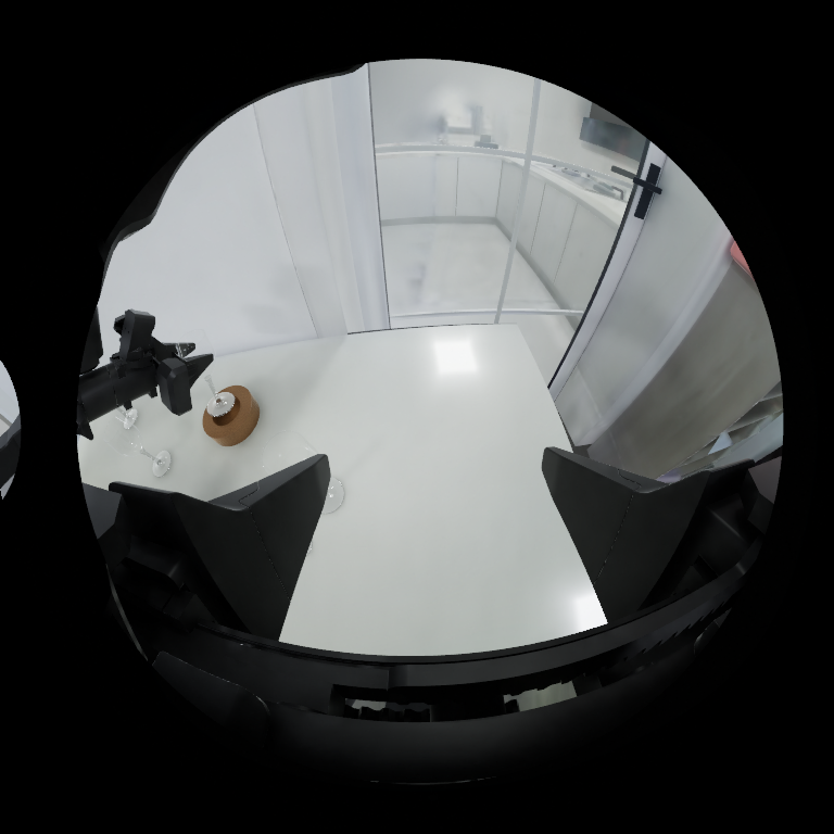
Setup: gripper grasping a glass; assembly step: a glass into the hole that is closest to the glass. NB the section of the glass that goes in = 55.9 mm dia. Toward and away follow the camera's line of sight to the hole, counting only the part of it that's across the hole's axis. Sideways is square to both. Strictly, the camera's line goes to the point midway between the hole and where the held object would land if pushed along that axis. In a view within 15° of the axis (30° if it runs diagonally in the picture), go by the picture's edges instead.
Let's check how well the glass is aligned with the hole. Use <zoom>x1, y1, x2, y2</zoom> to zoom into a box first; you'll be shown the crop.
<zoom>150, 310, 290, 450</zoom>
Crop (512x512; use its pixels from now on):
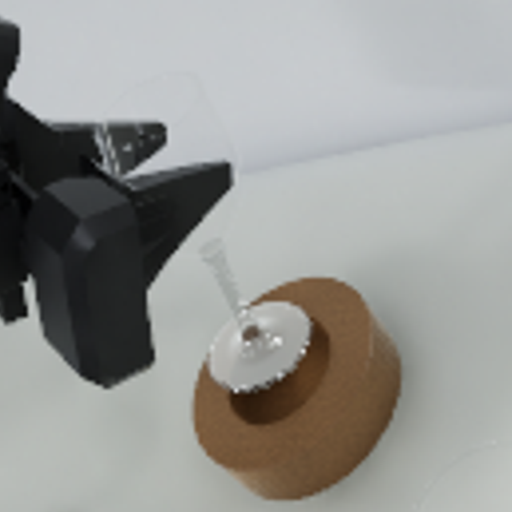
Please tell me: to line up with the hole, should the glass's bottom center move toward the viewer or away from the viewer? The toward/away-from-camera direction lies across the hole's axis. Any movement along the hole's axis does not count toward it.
toward
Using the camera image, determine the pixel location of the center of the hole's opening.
(278, 368)
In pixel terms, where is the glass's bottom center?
(260, 347)
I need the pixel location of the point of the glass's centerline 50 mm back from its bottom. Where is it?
(220, 271)
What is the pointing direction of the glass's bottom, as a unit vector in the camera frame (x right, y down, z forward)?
[-0.10, 0.63, 0.77]
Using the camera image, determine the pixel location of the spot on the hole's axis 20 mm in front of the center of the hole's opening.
(256, 345)
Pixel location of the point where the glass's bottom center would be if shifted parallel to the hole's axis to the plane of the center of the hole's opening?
(265, 353)
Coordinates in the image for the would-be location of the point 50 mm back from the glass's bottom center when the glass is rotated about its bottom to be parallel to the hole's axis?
(204, 285)
